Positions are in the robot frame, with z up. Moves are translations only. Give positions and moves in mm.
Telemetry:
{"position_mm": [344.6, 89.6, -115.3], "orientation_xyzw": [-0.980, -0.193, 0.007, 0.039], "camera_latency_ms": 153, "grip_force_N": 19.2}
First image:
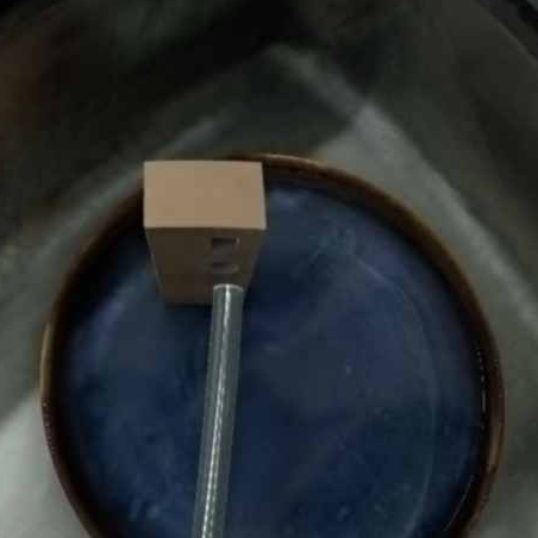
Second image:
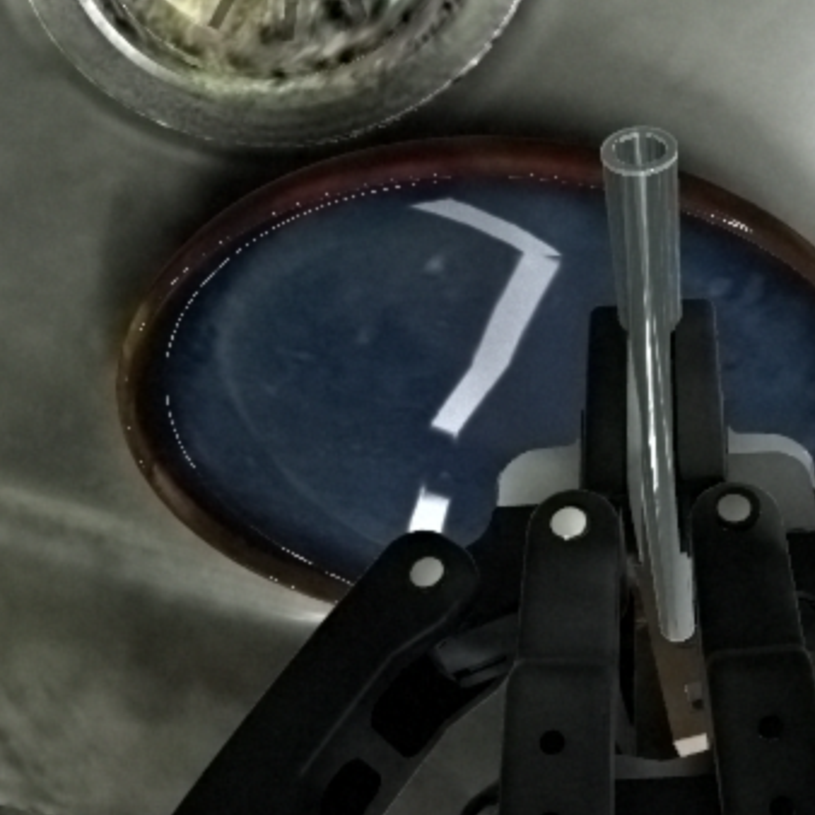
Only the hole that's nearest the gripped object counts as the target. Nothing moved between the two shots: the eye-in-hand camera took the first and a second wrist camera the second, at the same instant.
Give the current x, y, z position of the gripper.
[344.6, 89.6, -115.3]
